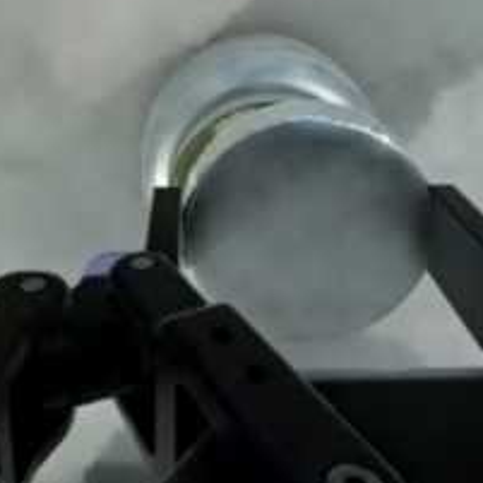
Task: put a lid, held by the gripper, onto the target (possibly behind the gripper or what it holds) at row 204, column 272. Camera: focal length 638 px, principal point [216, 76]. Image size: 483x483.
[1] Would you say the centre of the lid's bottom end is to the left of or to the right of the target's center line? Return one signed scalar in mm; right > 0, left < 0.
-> +7
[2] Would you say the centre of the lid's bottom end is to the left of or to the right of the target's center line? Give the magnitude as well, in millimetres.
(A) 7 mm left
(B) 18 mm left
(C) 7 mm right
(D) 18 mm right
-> C
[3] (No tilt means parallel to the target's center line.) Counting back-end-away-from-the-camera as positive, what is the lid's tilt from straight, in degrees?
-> 5 degrees
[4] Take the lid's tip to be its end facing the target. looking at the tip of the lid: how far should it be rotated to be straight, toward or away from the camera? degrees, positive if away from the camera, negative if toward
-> +5°
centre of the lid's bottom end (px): [302, 212]
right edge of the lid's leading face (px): [419, 179]
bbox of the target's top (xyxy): [167, 101, 376, 299]
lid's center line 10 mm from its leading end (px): [308, 232]
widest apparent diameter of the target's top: 209 px
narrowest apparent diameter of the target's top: 194 px
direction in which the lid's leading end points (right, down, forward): [-0.02, -0.30, 0.95]
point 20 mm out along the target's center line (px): [281, 235]
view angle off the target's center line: 24 degrees
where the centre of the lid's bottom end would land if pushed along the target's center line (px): [297, 198]
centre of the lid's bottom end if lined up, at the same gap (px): [276, 218]
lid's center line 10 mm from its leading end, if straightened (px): [308, 229]
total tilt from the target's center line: 6 degrees
